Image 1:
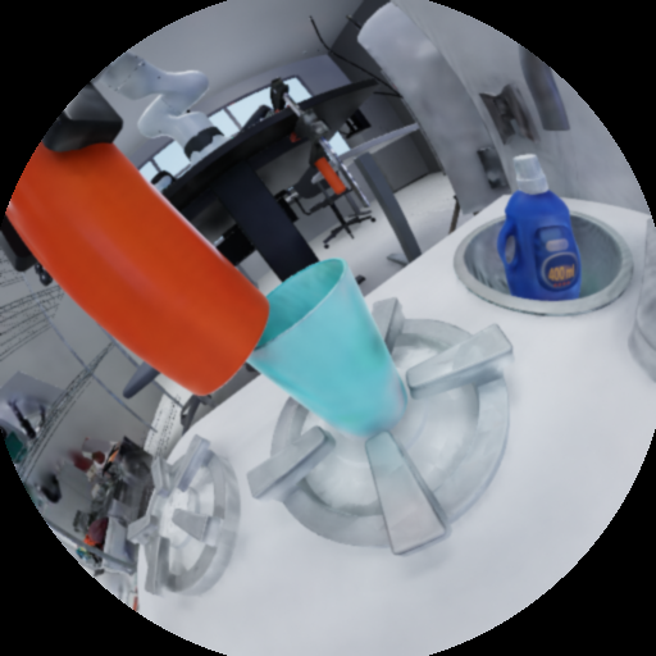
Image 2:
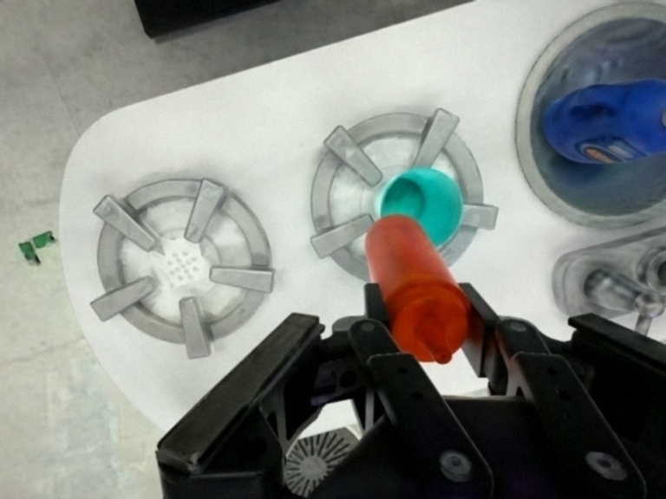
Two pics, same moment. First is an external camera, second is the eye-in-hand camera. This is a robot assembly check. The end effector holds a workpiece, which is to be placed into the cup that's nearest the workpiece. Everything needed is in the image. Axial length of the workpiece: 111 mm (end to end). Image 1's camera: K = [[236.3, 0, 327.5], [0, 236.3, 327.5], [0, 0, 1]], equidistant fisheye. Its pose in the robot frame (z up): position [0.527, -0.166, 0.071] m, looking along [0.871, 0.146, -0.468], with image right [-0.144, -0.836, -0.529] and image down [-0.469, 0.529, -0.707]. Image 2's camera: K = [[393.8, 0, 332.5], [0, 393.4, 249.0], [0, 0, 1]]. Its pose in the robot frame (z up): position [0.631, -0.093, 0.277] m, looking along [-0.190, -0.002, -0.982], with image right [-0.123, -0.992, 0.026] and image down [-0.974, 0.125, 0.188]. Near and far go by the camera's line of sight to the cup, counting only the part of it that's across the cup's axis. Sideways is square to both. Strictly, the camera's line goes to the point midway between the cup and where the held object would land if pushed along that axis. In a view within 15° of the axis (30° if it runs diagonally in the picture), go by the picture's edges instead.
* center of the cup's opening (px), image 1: (284,299)
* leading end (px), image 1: (228,344)
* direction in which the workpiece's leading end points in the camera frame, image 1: [0.55, 0.60, 0.58]
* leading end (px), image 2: (395,243)
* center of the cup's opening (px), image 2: (422,210)
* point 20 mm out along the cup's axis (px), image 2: (431,213)
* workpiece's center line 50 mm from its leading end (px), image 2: (409,277)
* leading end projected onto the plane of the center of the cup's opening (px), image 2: (394,242)
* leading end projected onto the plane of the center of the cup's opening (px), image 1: (237,353)
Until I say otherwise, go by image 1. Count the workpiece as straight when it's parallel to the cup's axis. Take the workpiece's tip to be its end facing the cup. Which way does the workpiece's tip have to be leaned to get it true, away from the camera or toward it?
Toward
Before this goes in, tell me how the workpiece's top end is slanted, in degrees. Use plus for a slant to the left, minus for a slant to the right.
+6°
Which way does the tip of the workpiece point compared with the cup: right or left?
Right
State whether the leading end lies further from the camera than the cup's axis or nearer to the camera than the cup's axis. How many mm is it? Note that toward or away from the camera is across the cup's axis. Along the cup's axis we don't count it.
nearer, 8.5 mm
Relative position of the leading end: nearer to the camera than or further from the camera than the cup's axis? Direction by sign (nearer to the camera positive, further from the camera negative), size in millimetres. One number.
8.5
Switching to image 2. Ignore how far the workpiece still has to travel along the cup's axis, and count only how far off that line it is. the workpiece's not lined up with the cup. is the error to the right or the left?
to the left
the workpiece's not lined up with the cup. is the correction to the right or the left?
to the right
